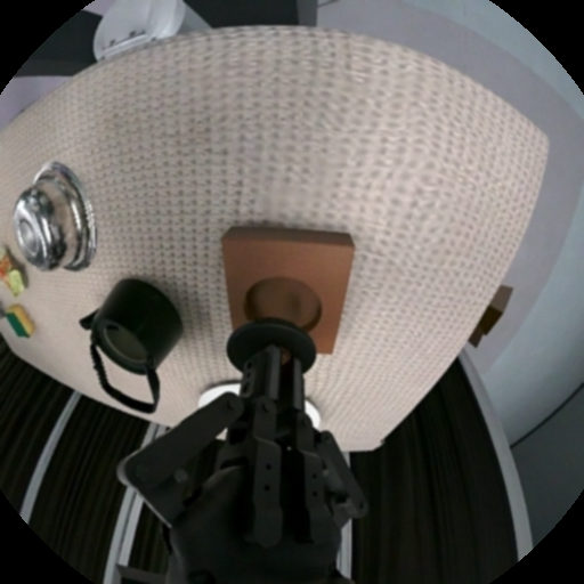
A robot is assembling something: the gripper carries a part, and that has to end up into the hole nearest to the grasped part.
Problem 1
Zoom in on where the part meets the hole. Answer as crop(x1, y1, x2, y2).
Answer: crop(180, 250, 350, 420)
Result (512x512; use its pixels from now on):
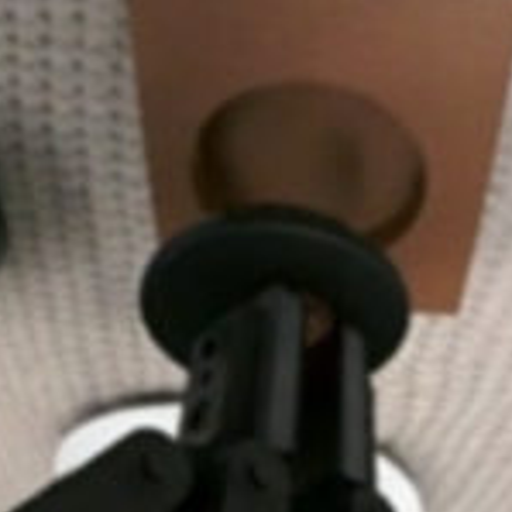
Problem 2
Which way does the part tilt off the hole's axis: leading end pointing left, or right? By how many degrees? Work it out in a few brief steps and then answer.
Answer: Leading end at (276, 281)
10 mm back along its center line: (273, 314)
If it were straight, that would be at (271, 314)
The difference has a component of 2.8 px right
At about 4.6 px/mm, that's 2.8 / 4.6 = 0.6 mm
Its tail end leans asin(0.6 / 10) = 3° that way, so its leading end points left
Final answer: 3° left
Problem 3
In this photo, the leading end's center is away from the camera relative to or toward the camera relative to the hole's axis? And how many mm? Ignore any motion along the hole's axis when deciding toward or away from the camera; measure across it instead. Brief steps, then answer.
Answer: Leading end at (276, 281), hole at (306, 183)
Gap along the axis ≈ 29.0 mm
Pushed straight in, it lands at (290, 199)
Its miss has a component of 18.1 px away from the camera
Scale that way ≈ 3.0 px/mm
Offset = 18.1 / 3.0 = 6.0 mm
Final answer: 6.0 mm away
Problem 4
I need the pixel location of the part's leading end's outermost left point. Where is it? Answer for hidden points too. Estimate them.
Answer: (172, 267)
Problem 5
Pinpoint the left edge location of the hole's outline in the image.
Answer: (189, 163)
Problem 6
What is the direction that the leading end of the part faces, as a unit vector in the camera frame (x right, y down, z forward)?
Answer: [0.00, -0.57, 0.82]
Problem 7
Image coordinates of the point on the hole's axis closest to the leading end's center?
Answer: (294, 265)
